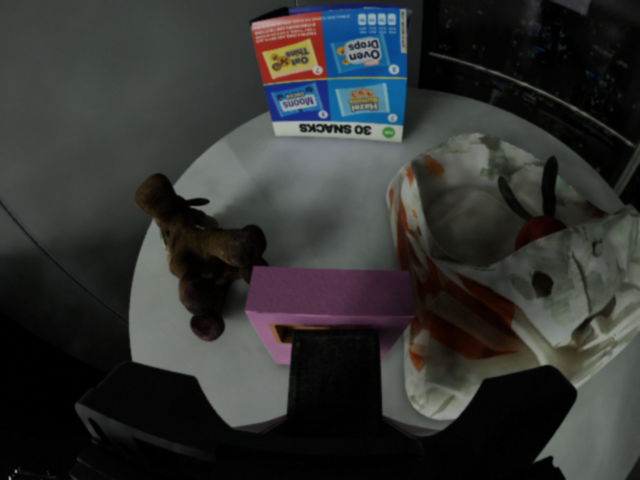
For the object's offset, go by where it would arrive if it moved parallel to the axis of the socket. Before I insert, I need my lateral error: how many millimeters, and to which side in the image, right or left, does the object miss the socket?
11.5 mm, right

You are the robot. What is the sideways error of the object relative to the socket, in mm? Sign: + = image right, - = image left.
+11.5 mm

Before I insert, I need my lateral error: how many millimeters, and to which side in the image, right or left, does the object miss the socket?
11.5 mm, right

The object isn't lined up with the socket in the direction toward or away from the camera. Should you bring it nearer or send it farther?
Farther

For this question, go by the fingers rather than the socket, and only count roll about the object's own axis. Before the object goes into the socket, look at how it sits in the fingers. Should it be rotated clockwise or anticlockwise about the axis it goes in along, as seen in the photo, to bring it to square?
It should be rotated clockwise.

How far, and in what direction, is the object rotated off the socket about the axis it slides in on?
5 degrees counterclockwise

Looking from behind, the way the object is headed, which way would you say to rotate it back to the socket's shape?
Clockwise.
